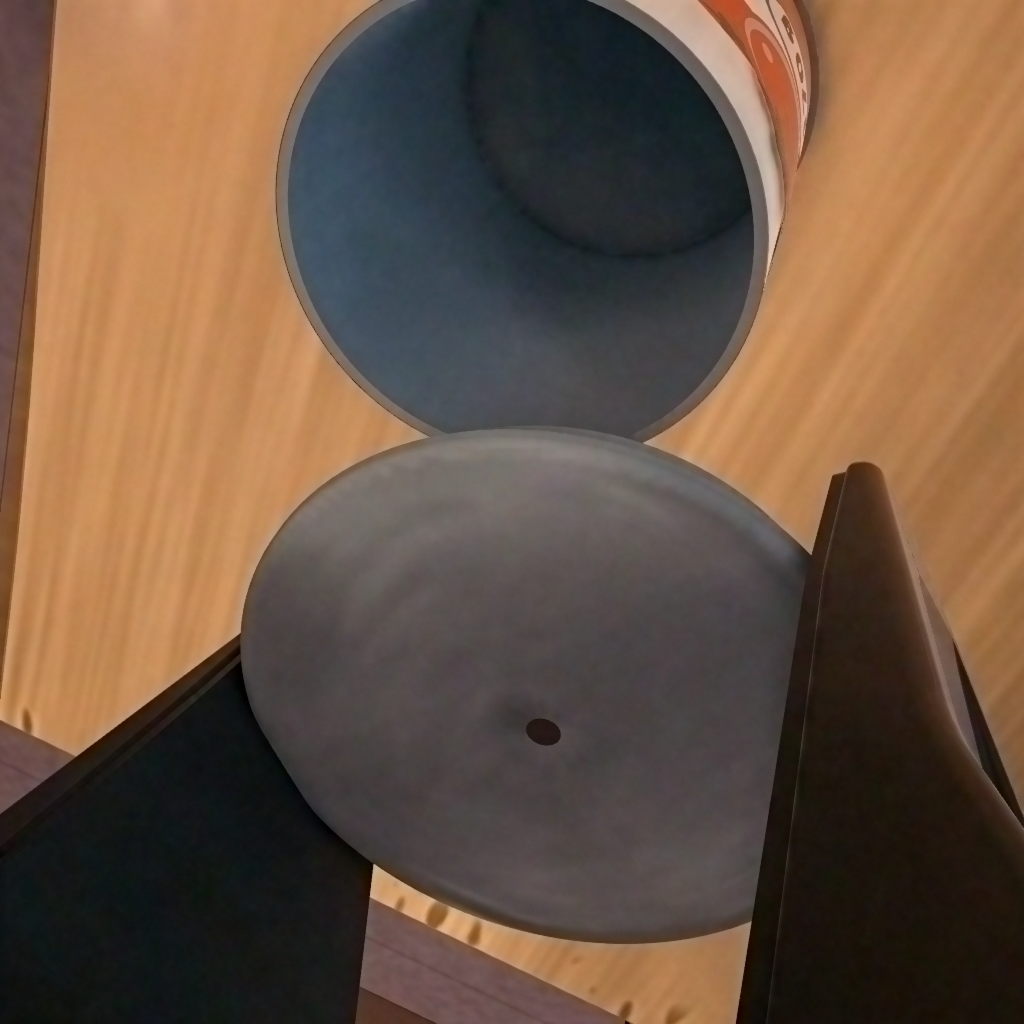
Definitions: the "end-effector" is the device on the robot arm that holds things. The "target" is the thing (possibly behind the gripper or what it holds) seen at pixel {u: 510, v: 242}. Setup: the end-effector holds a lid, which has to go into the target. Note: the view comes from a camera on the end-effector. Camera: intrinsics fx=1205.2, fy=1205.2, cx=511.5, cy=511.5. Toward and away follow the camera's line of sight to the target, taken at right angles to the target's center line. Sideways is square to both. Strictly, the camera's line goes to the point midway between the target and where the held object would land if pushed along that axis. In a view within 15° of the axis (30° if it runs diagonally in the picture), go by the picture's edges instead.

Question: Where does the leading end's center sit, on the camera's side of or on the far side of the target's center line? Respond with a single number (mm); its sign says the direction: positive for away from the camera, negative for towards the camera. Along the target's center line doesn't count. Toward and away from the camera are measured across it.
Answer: 14.7

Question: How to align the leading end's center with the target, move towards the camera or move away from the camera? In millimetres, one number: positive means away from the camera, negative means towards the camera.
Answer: -14.7

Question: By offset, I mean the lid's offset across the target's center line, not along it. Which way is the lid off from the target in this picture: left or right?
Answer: right

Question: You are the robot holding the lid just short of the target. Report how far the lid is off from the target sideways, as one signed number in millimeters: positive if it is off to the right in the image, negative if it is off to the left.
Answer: +19.8 mm

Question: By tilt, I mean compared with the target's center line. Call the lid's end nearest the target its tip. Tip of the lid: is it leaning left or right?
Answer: Left.

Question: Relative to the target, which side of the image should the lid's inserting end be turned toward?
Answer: Right
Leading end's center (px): (564, 664)
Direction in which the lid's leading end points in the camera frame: [0.24, -0.54, 0.81]
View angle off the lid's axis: 42°
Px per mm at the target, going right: 11.5
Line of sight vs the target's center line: 25°

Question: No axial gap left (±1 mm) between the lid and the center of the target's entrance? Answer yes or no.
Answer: No
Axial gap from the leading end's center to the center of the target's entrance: 29.2 mm
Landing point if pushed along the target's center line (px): (635, 472)
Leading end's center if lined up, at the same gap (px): (395, 388)
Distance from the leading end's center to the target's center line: 24.7 mm
